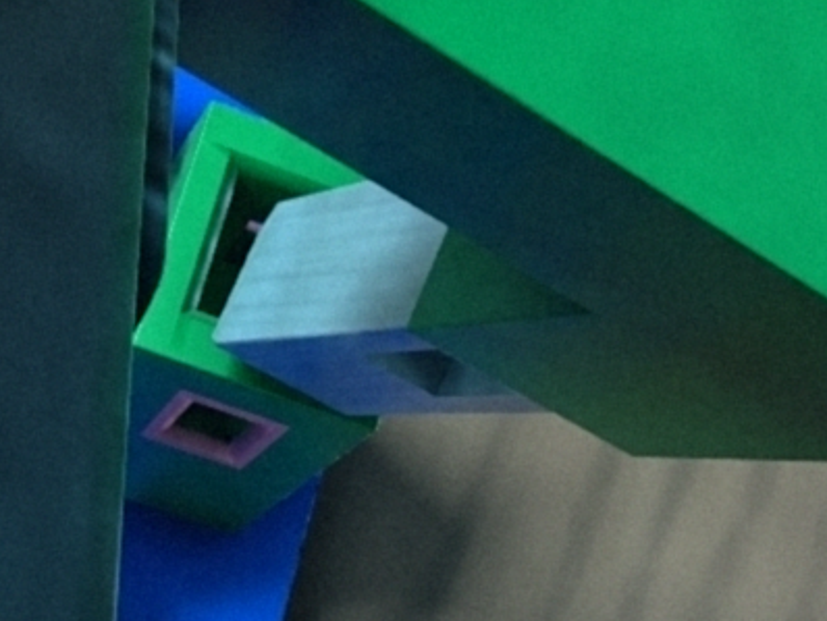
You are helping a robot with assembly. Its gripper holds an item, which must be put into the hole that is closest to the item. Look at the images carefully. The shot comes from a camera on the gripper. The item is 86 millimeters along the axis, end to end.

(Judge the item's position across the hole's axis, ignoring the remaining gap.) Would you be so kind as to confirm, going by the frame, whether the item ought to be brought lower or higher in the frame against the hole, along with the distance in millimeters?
Higher, 7 mm
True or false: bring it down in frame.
False
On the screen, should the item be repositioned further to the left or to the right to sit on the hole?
It should be repositioned further to the right.
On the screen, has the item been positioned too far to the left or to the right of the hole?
It has been positioned too far to the left.
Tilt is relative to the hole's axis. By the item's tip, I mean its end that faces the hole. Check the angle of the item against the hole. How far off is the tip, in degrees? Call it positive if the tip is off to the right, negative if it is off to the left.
-9°
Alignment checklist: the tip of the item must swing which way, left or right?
right
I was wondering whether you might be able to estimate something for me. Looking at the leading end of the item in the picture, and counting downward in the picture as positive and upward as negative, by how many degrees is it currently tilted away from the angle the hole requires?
-13°
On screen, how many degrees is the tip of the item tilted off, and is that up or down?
13°, up
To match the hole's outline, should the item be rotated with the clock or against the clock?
against
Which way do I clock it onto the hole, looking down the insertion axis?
Counterclockwise
